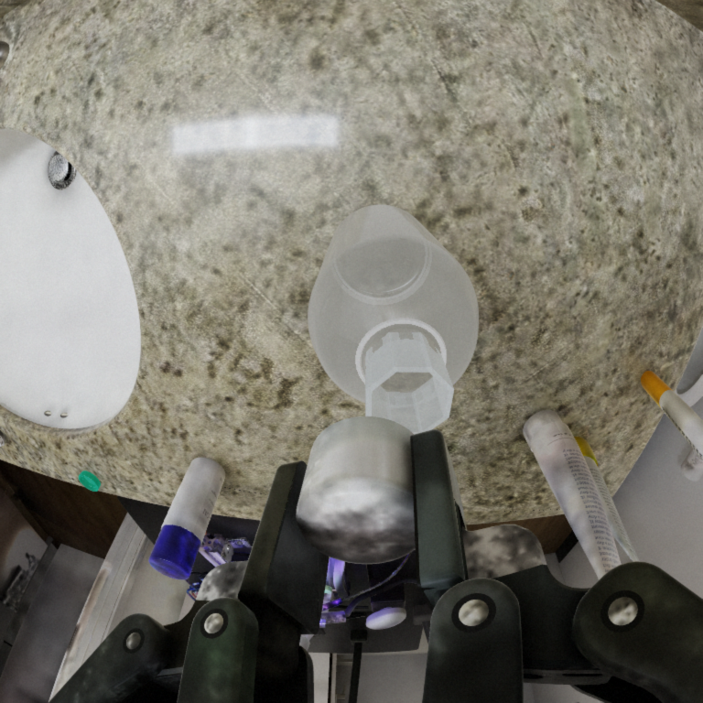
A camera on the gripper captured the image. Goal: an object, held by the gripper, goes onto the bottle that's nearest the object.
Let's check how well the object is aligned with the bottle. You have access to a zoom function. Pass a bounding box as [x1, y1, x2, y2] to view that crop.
[300, 310, 570, 580]
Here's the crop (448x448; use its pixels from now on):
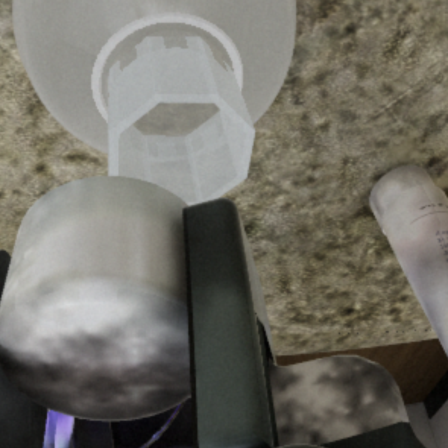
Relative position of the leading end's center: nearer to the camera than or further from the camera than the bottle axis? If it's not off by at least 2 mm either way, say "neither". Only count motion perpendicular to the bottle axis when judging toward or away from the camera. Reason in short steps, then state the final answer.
Leading end at (111, 252), bottle at (181, 156)
Gap along the axis ≈ 8.6 mm
Pushed straight on, it lands at (110, 213)
Its miss has a component of 49.5 px further from the camera
Scale that way ≈ 4.85 px/mm
Offset = 49.5 / 4.85 = 10.2 mm
So: Further
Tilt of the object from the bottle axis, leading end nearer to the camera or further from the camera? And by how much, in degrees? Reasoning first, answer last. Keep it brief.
If it were straight, the object would be seen about 47° from end-on
It's seen about 43° from end-on
Its tail end leans 47 - 43 = 4° nearer to the camera, so its leading end points further from the camera
So: 4° further
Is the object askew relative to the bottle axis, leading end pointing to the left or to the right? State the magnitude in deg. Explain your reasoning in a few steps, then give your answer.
Leading end at (111, 252)
20 mm back along its center line: (104, 357)
If it were straight, that would be at (113, 363)
The difference has a component of 7.8 px to the left
At about 7.93 px/mm, that's 7.8 / 7.93 = 1.0 mm
Its tail end leans asin(1.0 / 20) = 3° that way, so its leading end points to the right
So: 3° right
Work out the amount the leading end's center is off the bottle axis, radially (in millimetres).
15.7
